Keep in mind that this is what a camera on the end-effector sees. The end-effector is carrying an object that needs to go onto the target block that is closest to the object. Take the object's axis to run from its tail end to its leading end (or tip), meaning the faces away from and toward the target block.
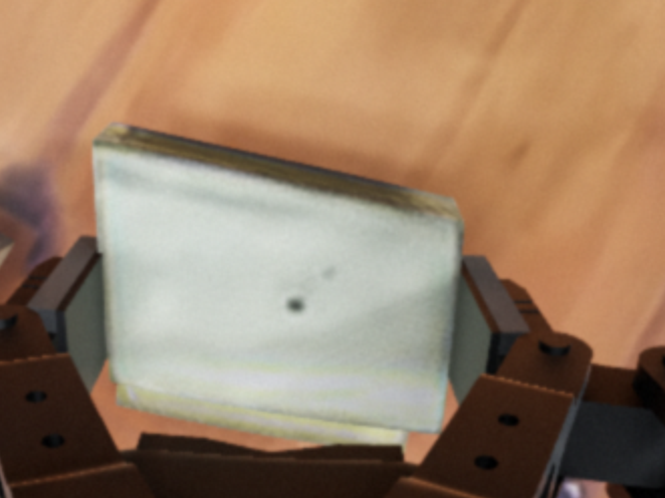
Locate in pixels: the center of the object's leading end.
[279, 273]

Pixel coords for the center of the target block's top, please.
[272, 353]

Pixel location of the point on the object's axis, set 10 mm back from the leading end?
[278, 291]

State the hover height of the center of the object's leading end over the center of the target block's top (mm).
7.1

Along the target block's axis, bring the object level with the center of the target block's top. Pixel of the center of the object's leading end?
[280, 265]

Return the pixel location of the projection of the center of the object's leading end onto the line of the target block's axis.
[271, 365]

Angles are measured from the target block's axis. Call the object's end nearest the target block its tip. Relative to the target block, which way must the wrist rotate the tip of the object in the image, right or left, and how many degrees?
Right, 2 degrees

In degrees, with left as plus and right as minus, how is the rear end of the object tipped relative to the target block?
-2°

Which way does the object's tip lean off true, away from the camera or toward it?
Toward

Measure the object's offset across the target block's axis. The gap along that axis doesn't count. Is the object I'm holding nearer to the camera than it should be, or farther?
It's nearer than it should be.

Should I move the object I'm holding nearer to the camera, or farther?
I should move it farther.
